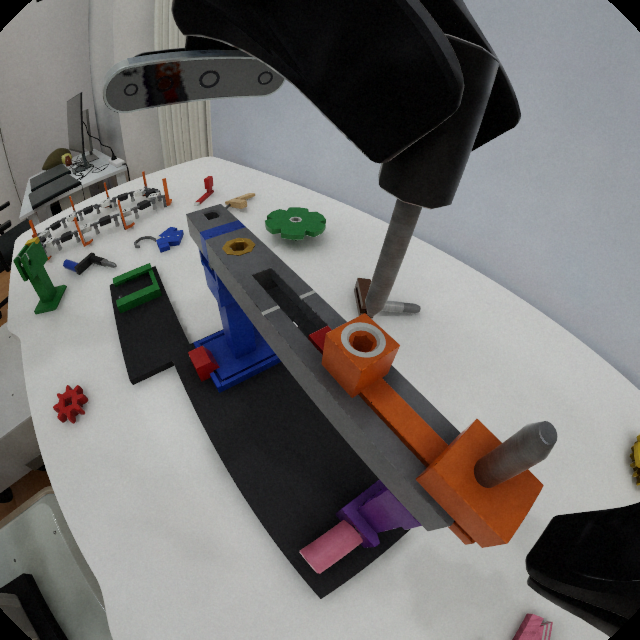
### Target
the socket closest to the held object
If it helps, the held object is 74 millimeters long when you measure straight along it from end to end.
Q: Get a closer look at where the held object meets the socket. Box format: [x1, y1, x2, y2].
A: [290, 200, 470, 380]
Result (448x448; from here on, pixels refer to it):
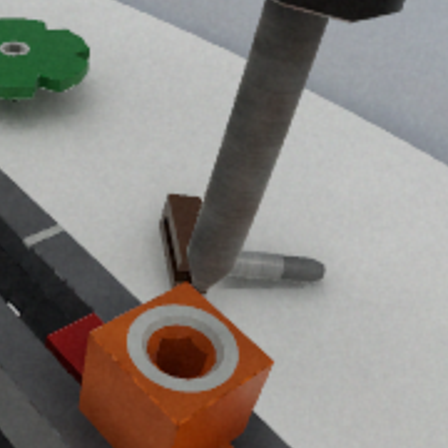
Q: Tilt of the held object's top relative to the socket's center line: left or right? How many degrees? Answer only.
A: right, 3 deg
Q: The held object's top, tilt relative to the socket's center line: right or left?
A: right
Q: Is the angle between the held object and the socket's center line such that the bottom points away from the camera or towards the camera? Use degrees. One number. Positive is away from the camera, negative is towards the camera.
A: 2
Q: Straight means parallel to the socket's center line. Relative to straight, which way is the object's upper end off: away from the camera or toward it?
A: Its upper end is off toward the camera.
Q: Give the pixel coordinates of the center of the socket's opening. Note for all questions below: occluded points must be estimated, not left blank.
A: (183, 346)
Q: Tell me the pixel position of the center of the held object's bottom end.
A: (201, 285)
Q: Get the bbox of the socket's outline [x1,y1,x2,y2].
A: [145, 317, 220, 376]
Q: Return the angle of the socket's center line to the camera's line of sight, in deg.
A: 42 deg
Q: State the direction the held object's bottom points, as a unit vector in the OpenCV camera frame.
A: [-0.12, 0.65, 0.75]
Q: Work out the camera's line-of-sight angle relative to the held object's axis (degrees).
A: 45 deg
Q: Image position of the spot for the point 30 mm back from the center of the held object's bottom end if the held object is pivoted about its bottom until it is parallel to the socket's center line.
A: (259, 64)
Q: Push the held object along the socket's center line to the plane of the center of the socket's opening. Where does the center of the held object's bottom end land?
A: (183, 346)
